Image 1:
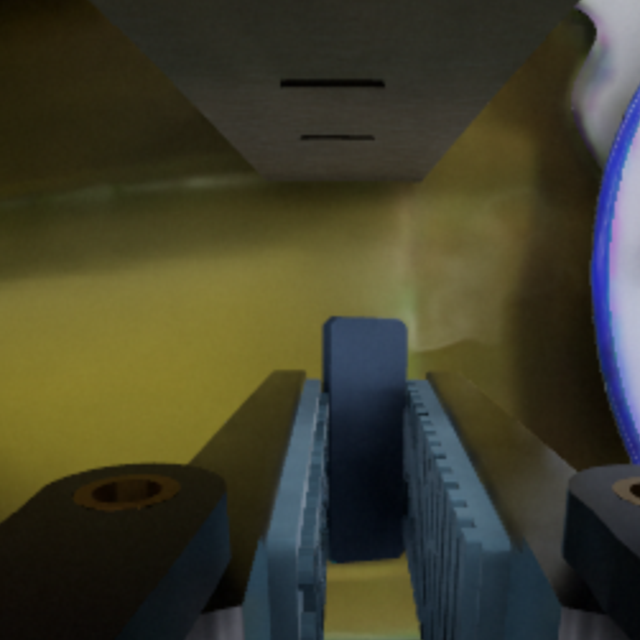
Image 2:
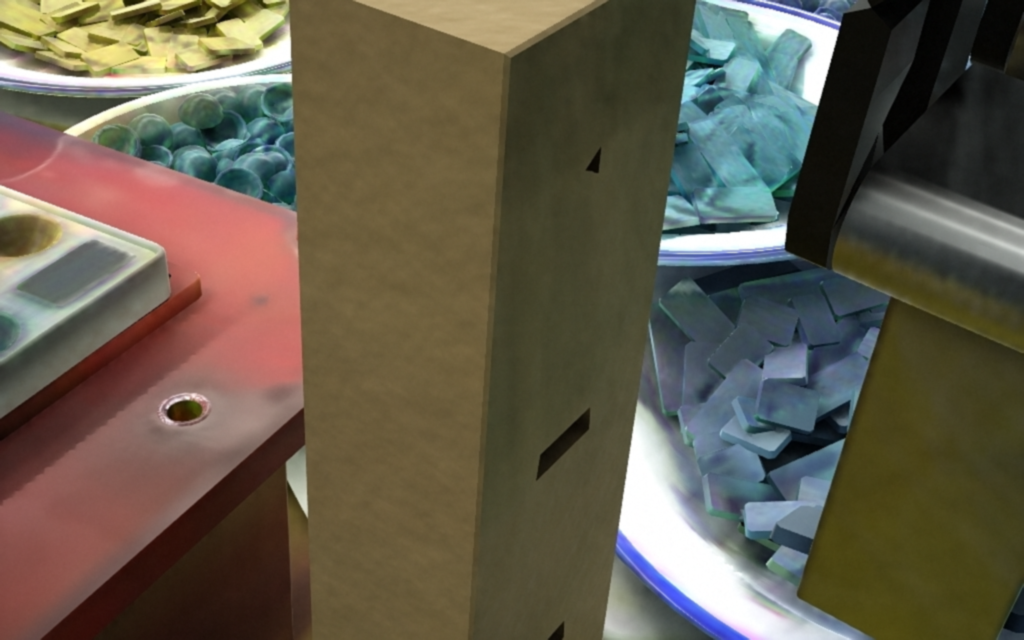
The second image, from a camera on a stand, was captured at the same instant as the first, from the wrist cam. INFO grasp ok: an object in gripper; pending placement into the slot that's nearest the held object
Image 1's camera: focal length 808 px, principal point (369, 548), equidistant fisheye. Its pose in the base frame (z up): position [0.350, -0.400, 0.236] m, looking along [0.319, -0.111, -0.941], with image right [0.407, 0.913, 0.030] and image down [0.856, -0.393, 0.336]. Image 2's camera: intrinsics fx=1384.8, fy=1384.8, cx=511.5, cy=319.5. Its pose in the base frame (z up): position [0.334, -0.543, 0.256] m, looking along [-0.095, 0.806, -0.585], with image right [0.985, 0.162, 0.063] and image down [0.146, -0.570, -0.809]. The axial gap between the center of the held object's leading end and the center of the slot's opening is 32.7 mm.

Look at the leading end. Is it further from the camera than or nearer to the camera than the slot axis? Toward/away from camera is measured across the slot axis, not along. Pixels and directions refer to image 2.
further

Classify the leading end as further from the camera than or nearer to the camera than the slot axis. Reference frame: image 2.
further

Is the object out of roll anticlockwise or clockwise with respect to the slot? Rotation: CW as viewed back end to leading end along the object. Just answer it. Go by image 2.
clockwise

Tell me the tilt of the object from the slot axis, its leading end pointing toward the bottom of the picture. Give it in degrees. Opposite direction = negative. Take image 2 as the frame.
5.3

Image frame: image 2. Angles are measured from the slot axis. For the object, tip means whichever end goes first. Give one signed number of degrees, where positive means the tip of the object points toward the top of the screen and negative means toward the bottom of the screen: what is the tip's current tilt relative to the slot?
-5.3

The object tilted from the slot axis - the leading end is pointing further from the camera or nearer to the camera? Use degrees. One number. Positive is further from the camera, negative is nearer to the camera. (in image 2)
4.7
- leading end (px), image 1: (366, 316)
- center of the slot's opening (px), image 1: (332, 83)
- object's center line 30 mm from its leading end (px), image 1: (365, 531)
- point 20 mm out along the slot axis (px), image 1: (330, 224)
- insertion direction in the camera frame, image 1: [0.01, -0.94, -0.34]
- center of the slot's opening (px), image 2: (564, 442)
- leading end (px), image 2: (784, 520)
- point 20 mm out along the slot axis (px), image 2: (685, 501)
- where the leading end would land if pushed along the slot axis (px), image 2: (582, 424)
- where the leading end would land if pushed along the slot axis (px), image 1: (370, 83)

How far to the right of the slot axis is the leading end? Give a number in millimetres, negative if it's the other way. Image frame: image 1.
5.0

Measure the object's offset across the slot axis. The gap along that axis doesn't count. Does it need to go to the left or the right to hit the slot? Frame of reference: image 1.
left
